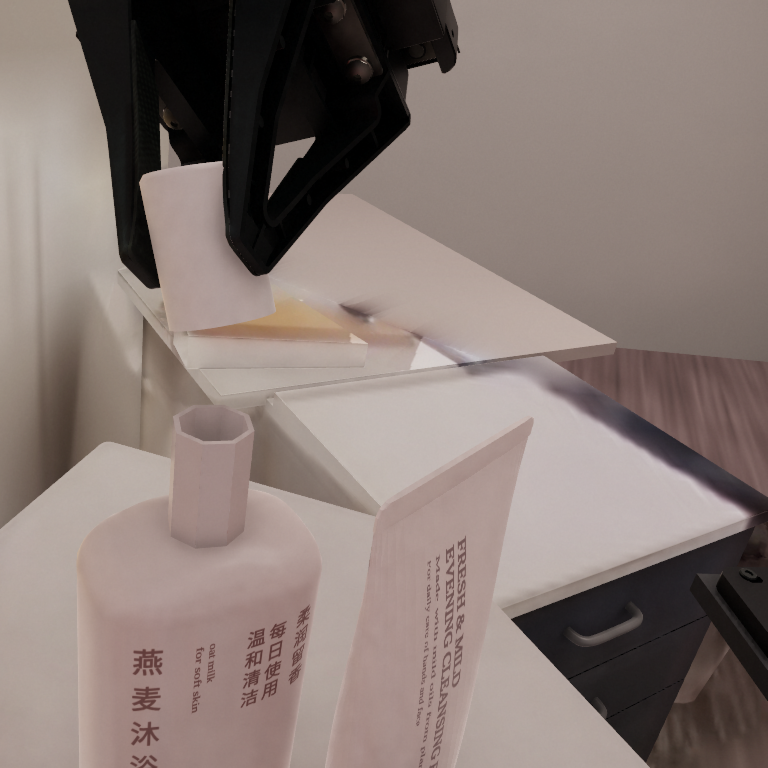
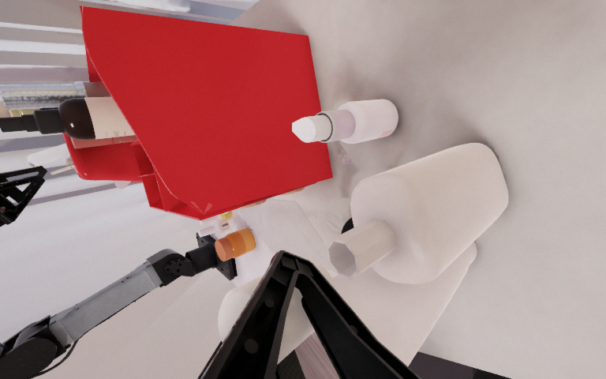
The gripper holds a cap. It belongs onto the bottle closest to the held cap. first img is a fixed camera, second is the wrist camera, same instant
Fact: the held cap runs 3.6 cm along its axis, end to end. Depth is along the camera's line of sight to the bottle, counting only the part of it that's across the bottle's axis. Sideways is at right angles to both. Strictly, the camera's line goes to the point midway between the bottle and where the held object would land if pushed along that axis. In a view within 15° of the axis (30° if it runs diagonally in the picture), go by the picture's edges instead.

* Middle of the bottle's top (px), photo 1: [213, 423]
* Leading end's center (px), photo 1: [223, 320]
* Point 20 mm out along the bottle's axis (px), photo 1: [219, 352]
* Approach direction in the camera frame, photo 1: [-0.16, 0.88, 0.44]
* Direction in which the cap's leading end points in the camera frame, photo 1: [0.15, 0.96, 0.22]
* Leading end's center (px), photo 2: [307, 290]
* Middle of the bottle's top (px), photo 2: [341, 259]
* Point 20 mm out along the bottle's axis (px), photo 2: [311, 277]
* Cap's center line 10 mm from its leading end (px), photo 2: [293, 299]
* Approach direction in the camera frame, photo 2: [0.75, -0.25, 0.61]
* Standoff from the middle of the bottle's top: 26.5 mm
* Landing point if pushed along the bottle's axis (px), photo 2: [350, 263]
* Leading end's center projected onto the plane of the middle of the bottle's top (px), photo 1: [215, 414]
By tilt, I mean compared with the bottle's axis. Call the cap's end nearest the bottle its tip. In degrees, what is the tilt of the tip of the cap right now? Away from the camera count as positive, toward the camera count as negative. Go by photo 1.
-16.8°
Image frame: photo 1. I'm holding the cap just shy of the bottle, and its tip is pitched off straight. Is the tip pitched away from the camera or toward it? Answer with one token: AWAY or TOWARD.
TOWARD
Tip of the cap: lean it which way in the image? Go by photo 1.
Left
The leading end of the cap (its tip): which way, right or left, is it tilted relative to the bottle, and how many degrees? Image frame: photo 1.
Right, 15.5°
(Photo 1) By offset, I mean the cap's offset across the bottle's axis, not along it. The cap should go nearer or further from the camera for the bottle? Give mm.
Nearer, 4.9 mm.
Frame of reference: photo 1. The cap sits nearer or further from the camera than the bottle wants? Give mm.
Further, 4.9 mm.
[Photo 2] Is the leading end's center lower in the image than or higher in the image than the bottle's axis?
Lower
